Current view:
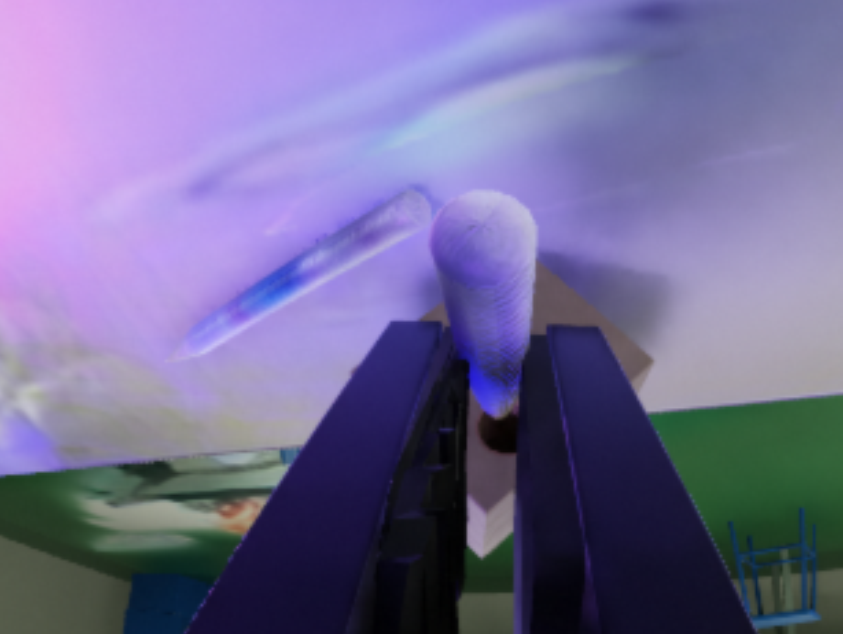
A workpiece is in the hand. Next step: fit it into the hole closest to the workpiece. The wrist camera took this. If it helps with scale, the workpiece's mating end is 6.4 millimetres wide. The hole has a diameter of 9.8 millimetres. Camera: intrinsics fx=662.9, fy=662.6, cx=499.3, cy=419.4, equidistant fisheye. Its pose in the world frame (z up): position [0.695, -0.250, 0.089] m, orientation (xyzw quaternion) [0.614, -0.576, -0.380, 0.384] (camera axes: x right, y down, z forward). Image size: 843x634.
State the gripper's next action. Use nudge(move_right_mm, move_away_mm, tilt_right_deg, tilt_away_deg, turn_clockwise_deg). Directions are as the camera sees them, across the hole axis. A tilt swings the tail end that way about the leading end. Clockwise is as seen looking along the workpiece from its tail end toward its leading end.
nudge(1.7, 1.0, 2, 13, 0)
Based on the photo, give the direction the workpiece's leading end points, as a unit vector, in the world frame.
[-0.97, -0.06, -0.23]
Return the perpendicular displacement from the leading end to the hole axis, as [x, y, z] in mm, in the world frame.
[0.0, -1.7, -0.8]
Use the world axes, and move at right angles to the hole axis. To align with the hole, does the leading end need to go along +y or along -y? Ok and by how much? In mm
-y, 1.7 mm
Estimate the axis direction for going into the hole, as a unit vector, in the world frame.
[-1.00, 0.00, 0.00]
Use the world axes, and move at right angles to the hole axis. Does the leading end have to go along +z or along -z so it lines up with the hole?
-z
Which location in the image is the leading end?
(498, 410)
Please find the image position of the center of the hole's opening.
(506, 427)
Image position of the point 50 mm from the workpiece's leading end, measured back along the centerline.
(489, 291)
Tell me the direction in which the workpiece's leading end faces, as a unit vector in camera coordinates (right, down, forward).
[0.02, 0.20, 0.98]
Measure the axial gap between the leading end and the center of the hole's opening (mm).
8.8 mm
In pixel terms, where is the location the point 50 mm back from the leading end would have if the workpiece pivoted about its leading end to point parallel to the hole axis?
(522, 193)
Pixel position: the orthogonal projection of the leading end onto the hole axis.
(509, 405)
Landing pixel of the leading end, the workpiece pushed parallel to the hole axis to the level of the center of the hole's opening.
(496, 431)
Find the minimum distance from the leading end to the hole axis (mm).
1.9 mm
